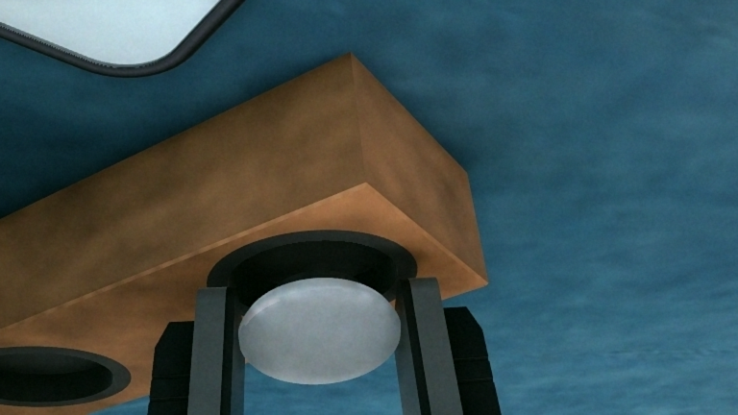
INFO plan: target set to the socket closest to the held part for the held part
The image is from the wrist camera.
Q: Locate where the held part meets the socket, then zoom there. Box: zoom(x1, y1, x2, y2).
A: zoom(180, 135, 460, 415)
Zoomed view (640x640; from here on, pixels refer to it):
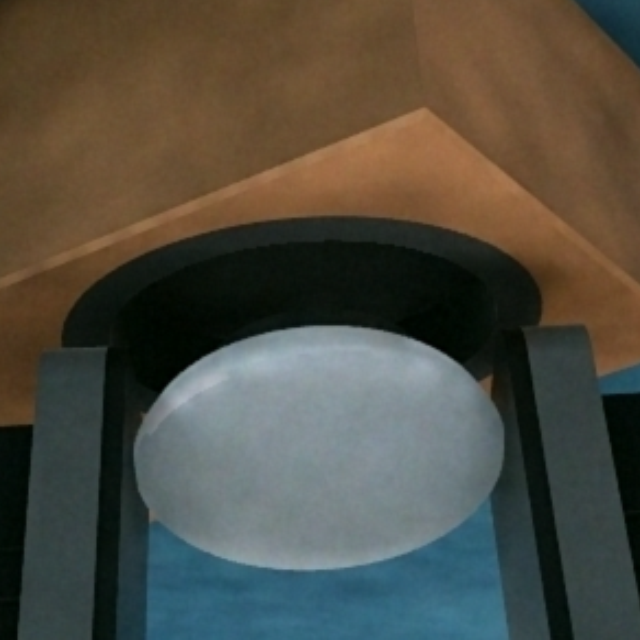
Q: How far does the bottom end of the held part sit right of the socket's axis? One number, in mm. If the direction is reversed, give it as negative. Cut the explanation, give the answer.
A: 0.6
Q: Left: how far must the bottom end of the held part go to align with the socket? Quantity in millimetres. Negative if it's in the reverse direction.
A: 0.6
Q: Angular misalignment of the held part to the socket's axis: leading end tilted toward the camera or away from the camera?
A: away
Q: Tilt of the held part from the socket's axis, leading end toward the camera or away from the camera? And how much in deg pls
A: away, 13 degrees
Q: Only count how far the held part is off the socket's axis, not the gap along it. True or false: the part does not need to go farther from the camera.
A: False
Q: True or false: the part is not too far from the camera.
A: True
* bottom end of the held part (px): [316, 383]
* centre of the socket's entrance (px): [305, 333]
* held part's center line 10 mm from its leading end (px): [322, 484]
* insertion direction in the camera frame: [-0.10, -0.86, 0.50]
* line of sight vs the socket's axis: 64 degrees
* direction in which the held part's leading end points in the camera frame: [-0.09, -0.72, 0.69]
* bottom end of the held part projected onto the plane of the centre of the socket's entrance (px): [311, 324]
